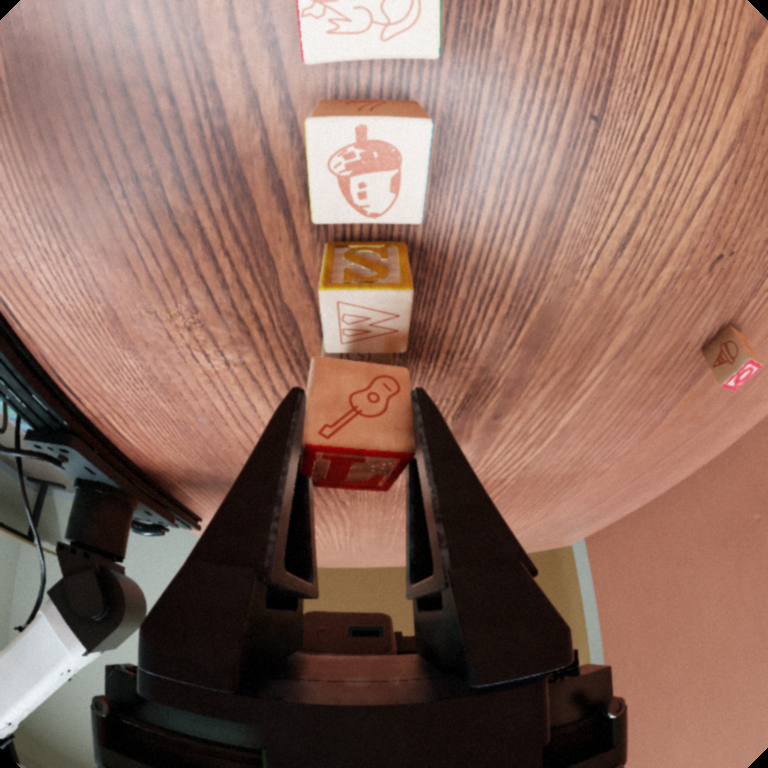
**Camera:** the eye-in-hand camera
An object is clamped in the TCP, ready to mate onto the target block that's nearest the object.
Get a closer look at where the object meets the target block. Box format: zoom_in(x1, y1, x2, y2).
zoom_in(190, 260, 490, 560)
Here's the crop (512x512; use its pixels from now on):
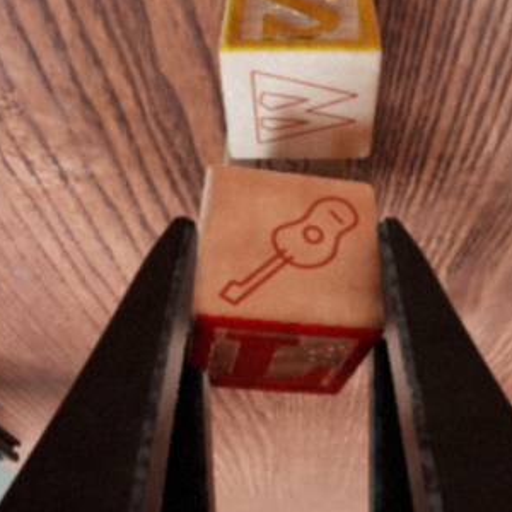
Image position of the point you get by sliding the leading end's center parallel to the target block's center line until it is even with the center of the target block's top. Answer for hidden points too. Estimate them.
(278, 154)
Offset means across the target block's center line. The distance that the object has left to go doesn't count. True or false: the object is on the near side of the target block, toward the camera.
False
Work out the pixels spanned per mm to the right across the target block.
5.1
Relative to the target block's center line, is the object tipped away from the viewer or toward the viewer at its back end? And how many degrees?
Toward, 0.3 deg
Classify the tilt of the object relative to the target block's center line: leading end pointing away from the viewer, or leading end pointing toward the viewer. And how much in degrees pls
Away, 0.3 deg
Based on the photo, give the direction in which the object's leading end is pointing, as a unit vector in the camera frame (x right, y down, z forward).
[-0.04, -0.80, 0.60]
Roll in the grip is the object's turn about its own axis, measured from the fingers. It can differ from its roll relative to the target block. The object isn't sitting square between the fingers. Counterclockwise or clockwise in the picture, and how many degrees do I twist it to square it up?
Counterclockwise, 11.7°
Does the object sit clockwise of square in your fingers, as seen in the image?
Yes
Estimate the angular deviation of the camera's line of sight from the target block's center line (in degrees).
44.0 deg
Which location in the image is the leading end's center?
(277, 219)
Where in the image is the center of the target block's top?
(300, 110)
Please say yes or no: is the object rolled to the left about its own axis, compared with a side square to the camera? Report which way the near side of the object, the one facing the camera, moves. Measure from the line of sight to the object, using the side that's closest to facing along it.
No
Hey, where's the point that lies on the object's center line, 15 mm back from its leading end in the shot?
(276, 287)
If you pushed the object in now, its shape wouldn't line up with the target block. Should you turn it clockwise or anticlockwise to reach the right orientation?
Turn it anticlockwise.
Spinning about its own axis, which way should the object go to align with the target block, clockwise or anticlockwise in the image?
It should go anticlockwise.
